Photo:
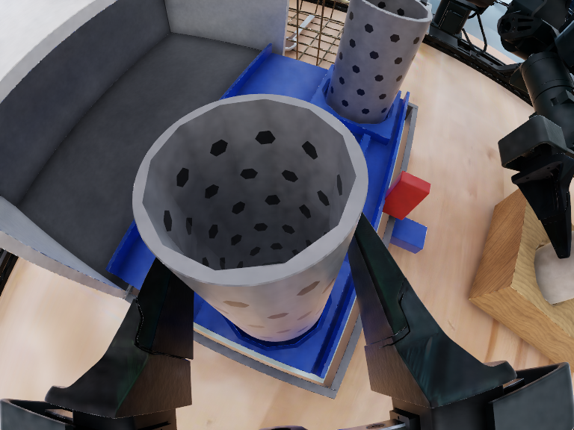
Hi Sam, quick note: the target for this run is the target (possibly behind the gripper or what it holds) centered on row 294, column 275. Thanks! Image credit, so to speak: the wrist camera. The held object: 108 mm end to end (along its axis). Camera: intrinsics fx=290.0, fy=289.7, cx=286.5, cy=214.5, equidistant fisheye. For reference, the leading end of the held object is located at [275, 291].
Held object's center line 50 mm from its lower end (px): [266, 258]
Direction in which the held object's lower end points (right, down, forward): [0.03, 0.51, 0.86]
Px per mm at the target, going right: 1.7
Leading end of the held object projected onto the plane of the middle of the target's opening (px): [274, 292]
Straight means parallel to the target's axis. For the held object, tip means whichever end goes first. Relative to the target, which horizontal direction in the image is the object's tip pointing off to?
Right
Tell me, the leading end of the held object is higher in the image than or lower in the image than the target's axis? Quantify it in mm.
Higher, 0.8 mm
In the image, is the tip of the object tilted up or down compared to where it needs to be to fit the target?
down
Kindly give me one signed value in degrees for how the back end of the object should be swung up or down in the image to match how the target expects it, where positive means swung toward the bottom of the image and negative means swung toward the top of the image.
+6°
